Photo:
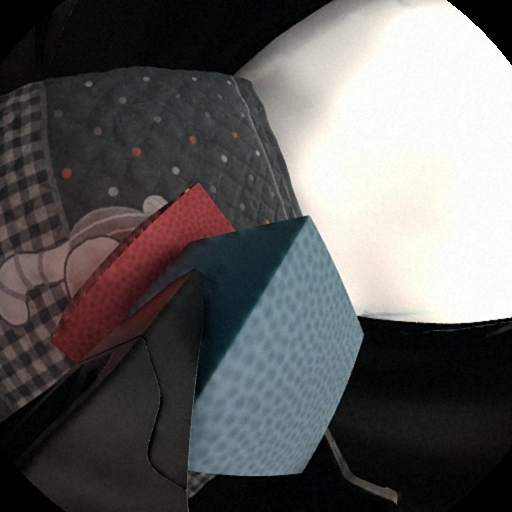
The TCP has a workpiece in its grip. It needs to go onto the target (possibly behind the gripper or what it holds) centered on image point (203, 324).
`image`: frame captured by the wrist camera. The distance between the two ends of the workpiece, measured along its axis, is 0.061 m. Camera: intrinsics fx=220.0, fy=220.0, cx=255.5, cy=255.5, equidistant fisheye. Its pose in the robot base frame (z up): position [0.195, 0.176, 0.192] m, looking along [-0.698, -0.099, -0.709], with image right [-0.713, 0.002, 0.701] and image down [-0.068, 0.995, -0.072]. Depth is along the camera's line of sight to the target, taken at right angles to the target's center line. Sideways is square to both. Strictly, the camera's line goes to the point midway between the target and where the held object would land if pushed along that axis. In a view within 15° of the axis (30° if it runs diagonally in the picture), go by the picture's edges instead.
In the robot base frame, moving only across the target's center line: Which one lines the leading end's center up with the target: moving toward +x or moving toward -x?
-x
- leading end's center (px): (193, 334)
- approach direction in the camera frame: [-0.70, 0.07, 0.71]

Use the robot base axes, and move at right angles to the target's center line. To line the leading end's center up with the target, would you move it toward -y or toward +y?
-y
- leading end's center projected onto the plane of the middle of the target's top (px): (190, 332)

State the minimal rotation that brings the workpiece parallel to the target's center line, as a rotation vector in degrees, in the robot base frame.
[1, 0, 0]

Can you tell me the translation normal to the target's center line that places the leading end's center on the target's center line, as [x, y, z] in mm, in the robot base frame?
[-7.3, -3.1, 0.0]
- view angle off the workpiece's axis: 31°

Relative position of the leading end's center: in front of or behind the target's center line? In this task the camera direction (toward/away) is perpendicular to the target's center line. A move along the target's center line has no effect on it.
in front

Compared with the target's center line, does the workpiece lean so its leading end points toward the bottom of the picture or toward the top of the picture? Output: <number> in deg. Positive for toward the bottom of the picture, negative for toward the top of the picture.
-1
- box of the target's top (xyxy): [48, 180, 291, 435]
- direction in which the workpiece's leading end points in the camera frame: [-0.70, 0.06, 0.71]

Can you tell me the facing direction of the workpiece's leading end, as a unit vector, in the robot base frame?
[-0.01, -0.02, -1.00]
